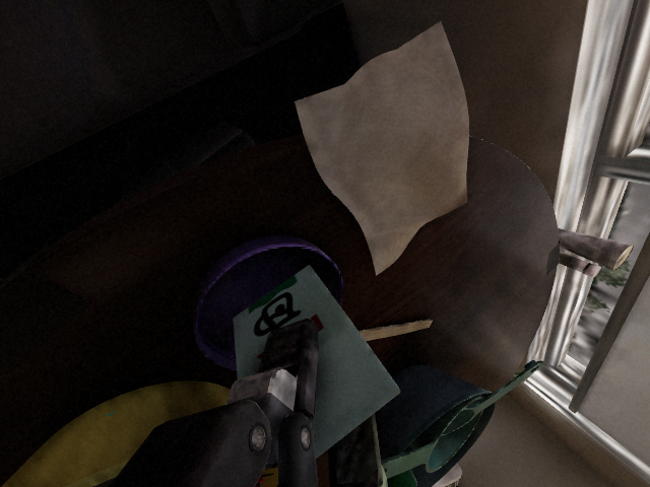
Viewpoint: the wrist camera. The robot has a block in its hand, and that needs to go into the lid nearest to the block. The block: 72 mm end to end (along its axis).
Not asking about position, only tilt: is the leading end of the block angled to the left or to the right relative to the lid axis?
right
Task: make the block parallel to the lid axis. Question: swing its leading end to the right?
no
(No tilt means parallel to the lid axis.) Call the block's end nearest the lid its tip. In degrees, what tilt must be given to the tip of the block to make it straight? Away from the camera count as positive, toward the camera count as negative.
-9°
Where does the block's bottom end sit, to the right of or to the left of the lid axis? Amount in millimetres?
7 mm right
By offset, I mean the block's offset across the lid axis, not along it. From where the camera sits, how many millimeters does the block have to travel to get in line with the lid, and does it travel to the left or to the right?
7 mm, to the left
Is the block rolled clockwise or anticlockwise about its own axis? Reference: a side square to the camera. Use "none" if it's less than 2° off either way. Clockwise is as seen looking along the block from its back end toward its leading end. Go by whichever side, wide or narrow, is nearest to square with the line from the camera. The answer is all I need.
anticlockwise
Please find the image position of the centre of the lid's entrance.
(278, 313)
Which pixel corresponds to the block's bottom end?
(295, 318)
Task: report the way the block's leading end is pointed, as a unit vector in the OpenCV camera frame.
[-0.34, -0.33, 0.88]
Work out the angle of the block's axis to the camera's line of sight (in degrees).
38
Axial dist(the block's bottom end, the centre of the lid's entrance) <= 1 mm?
no
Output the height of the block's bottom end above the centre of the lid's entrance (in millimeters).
10
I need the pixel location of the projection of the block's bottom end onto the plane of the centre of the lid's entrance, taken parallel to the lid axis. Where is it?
(289, 308)
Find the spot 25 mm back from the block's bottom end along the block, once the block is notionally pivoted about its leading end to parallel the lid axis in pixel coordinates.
(312, 348)
